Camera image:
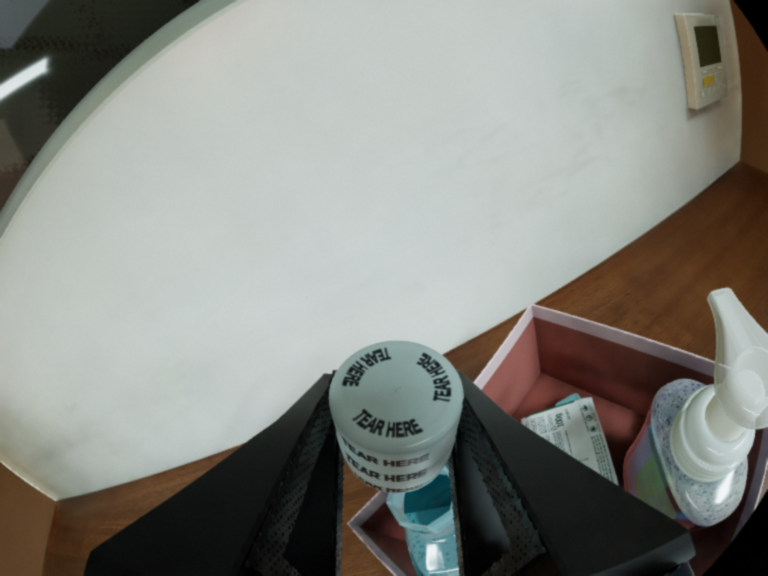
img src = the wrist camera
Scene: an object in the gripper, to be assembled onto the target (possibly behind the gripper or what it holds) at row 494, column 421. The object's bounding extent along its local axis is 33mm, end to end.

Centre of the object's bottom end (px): (396, 445)

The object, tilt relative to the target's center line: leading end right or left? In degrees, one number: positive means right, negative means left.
-22

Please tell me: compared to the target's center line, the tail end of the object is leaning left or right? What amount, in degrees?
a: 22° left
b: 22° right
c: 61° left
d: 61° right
b
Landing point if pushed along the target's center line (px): (421, 467)
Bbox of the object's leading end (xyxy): [345, 402, 449, 494]

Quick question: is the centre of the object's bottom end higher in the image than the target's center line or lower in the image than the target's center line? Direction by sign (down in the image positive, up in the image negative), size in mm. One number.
-10
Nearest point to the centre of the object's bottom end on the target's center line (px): (396, 476)
